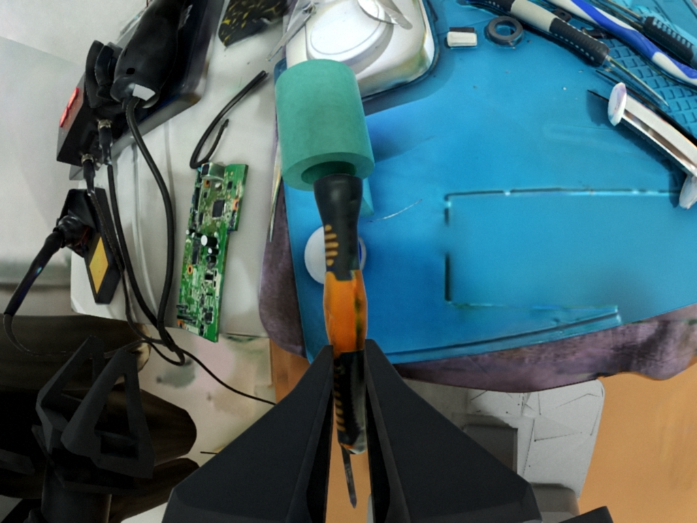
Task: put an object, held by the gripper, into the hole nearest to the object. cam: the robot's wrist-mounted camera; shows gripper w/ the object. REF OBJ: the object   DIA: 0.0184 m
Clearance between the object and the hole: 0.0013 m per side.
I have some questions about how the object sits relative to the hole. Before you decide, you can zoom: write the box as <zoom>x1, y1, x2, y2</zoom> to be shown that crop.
<zoom>240, 90, 500, 350</zoom>
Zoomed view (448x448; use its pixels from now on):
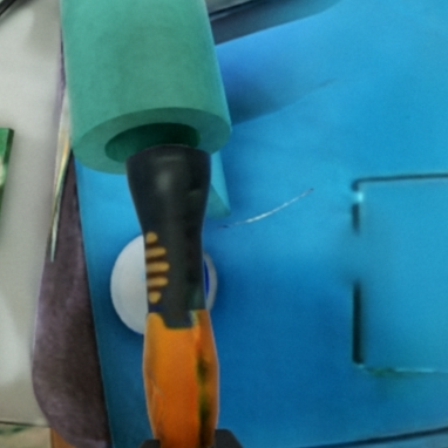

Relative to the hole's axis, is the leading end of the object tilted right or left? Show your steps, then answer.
Leading end at (167, 151)
50 mm back along its center line: (182, 392)
If it were straight, that would be at (205, 391)
The difference has a component of 23.3 px left
At about 5.04 px/mm, that's 23.3 / 5.04 = 4.6 mm
Its back end leans asin(4.6 / 50) = 5° that way, so its leading end points right
Final answer: Right

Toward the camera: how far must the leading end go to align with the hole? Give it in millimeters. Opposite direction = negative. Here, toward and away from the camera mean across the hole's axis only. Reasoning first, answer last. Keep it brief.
Leading end at (167, 151), hole at (152, 144)
Gap along the axis ≈ 2.7 mm
Pushed straight in, it lands at (165, 140)
Its miss has a component of 2.8 px toward the camera
Scale that way ≈ 1.91 px/mm
Offset = 2.8 / 1.91 = 1.5 mm
Final answer: -1.5

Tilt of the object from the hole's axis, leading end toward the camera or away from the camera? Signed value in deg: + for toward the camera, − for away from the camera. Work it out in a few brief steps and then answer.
If it were straight, the object would be seen about 67° from end-on
It's seen about 73° from end-on
Its back end leans 73 - 67 = 6° away from the camera, so its leading end points toward the camera
Final answer: 6

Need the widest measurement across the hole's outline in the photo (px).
99 px

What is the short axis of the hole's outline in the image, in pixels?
40 px

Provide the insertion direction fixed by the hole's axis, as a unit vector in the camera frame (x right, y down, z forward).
[-0.15, -0.98, 0.15]
